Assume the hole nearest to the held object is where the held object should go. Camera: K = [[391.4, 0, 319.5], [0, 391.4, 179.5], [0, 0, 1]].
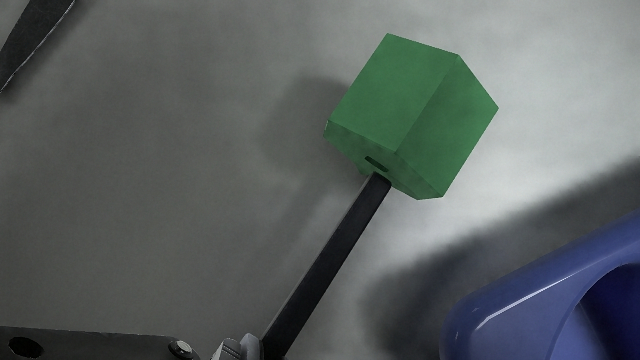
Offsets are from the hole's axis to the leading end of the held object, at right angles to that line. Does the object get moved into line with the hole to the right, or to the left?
left
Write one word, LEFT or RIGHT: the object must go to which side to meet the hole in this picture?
LEFT
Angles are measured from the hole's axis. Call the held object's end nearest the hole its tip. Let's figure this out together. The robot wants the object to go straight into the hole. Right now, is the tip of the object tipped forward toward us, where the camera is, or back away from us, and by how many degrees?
Forward toward us, 2 degrees.
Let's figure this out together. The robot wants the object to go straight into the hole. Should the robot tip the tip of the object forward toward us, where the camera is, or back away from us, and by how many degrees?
Back away from us, 2 degrees.
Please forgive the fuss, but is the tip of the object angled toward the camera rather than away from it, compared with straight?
Yes
